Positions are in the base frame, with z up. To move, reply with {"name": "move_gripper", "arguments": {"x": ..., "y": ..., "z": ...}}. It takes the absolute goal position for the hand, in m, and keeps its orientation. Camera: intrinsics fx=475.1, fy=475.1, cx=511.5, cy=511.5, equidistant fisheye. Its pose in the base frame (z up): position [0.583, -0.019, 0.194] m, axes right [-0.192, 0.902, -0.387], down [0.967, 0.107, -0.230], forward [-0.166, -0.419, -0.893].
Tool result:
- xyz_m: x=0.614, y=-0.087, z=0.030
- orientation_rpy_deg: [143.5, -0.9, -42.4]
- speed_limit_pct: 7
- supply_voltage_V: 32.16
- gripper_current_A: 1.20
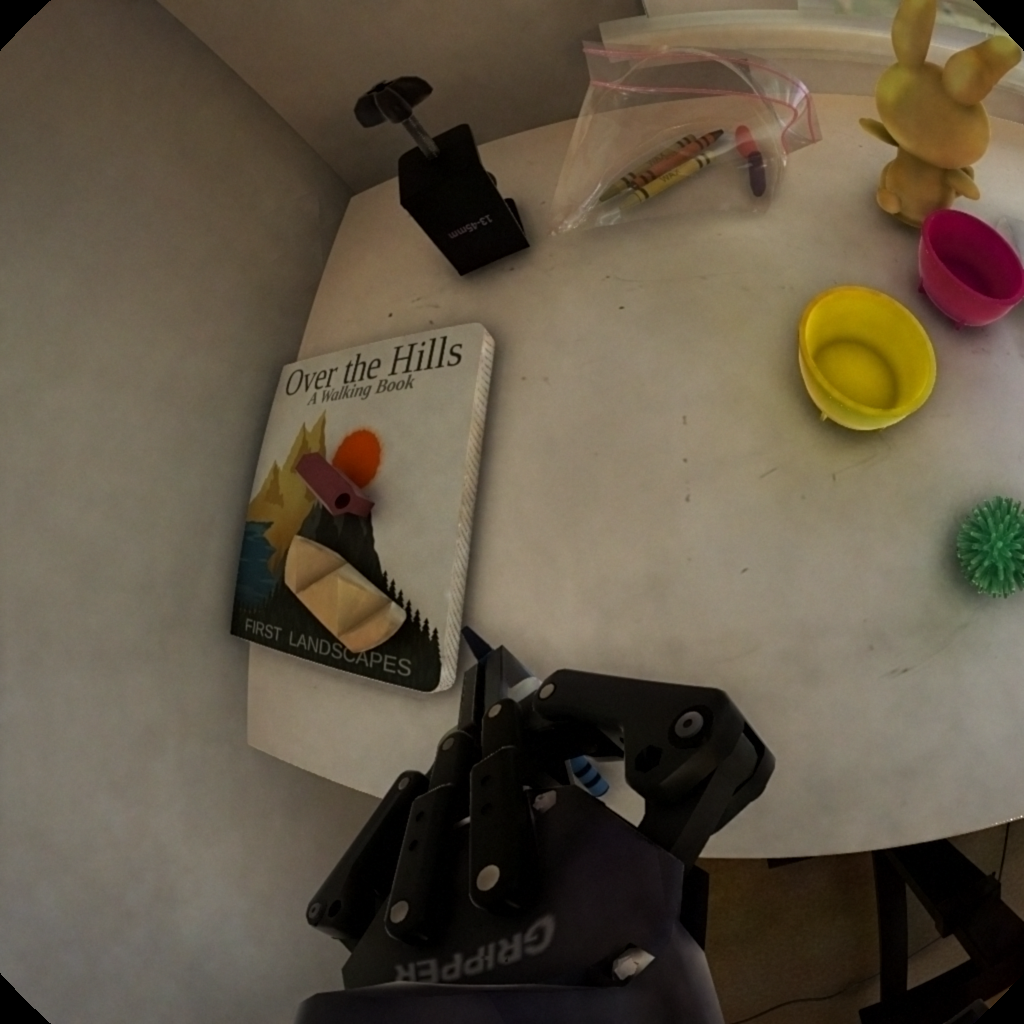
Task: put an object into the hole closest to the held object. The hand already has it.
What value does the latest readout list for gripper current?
1.20 A
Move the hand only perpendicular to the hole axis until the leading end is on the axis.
{"name": "move_gripper", "arguments": {"x": 0.612, "y": -0.086, "z": 0.029}}
